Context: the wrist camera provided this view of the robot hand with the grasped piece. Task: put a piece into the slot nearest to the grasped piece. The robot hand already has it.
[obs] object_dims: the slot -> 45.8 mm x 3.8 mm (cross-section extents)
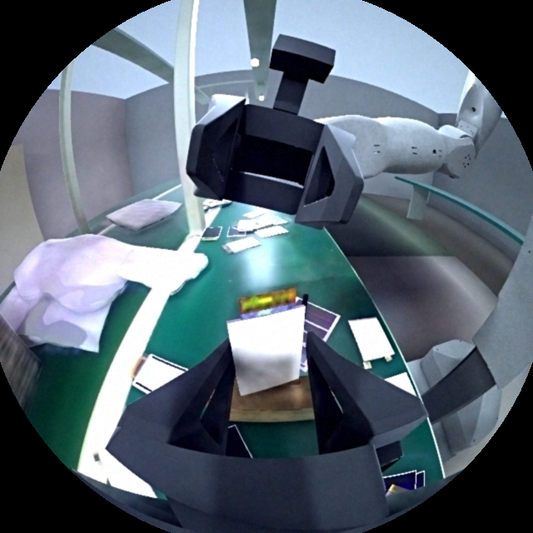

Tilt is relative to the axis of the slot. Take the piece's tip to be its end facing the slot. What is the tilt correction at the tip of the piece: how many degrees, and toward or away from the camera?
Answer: 16° away from the camera
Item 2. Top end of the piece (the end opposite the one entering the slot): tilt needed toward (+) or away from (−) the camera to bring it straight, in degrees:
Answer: 16°
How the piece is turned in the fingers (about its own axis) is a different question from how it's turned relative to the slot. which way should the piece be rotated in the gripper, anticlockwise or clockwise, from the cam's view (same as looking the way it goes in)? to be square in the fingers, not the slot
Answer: clockwise
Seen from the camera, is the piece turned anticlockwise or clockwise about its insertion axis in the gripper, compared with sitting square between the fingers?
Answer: Anticlockwise
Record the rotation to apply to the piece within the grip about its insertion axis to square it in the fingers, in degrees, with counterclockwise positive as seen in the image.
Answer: -21°
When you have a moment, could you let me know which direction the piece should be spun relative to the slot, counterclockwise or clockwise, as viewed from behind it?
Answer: Clockwise
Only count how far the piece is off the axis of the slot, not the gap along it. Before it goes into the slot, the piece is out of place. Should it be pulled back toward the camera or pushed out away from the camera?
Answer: Pushed out
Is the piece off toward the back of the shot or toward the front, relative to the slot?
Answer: Toward the front
